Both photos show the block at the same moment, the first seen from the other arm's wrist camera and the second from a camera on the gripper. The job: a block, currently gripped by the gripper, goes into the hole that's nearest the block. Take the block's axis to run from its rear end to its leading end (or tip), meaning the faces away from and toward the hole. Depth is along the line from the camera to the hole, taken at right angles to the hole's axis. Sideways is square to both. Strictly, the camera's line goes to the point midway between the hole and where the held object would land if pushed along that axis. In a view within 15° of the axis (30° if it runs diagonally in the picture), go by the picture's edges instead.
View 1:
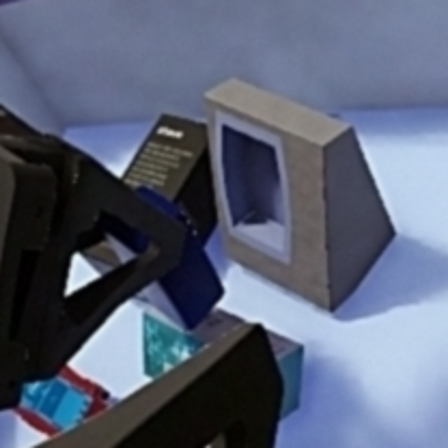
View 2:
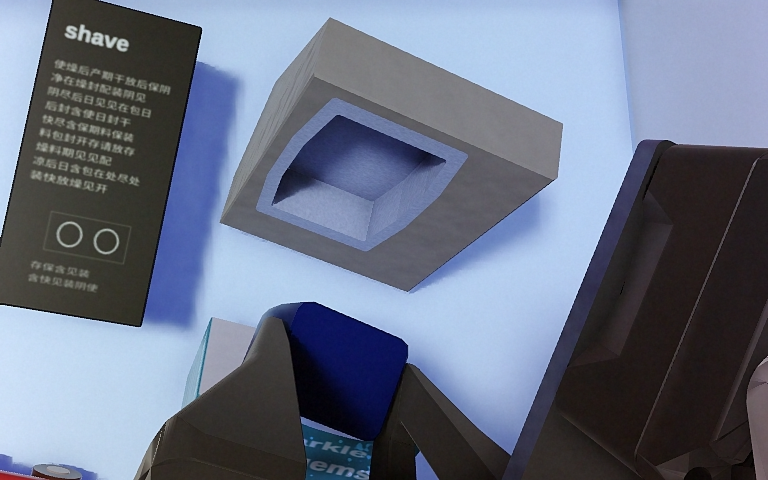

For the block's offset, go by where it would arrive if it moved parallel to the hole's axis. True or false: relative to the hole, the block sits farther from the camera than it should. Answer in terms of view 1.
False

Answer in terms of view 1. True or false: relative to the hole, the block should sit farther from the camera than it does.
True

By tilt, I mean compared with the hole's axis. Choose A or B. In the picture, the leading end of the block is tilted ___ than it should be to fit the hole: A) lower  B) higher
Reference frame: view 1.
B

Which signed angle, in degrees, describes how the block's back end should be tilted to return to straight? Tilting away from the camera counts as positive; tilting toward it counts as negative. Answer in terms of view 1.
-14°

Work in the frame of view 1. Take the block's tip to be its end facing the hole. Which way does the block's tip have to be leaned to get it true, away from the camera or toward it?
Away
